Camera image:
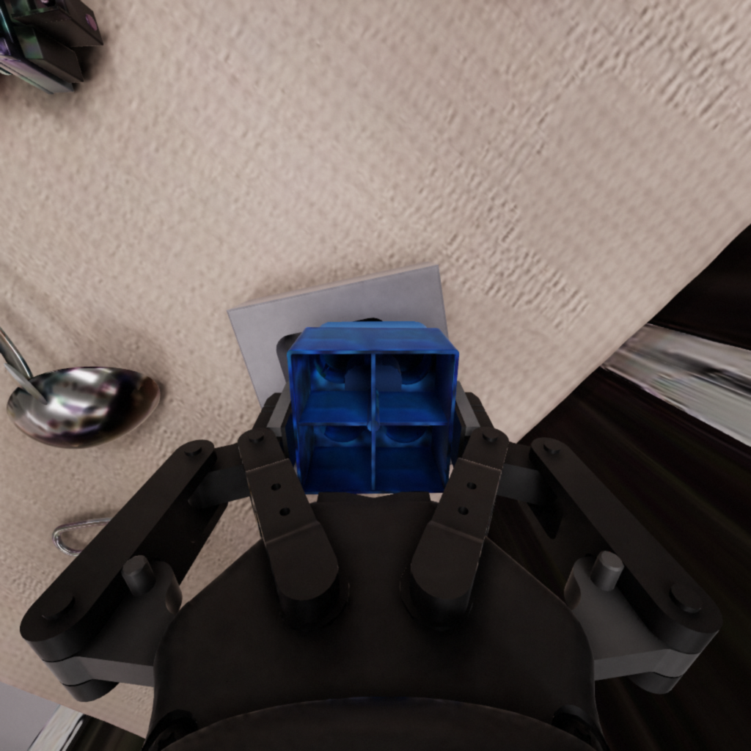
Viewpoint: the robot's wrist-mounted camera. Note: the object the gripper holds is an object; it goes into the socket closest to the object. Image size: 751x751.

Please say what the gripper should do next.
Twist the object 12 degrees counterclockwise, as seen from its back end. Shift the object 16.3 mm left and 4.7 mm away from the camera. Then guide it straight in.
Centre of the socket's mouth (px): [342, 381]
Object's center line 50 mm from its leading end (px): [373, 419]
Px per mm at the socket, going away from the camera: 1.7
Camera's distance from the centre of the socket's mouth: 19.5 cm
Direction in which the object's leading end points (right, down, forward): [-0.01, -0.34, 0.94]
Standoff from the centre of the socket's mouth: 0.9 mm
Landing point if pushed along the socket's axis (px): [373, 376]
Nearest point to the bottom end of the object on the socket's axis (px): [342, 381]
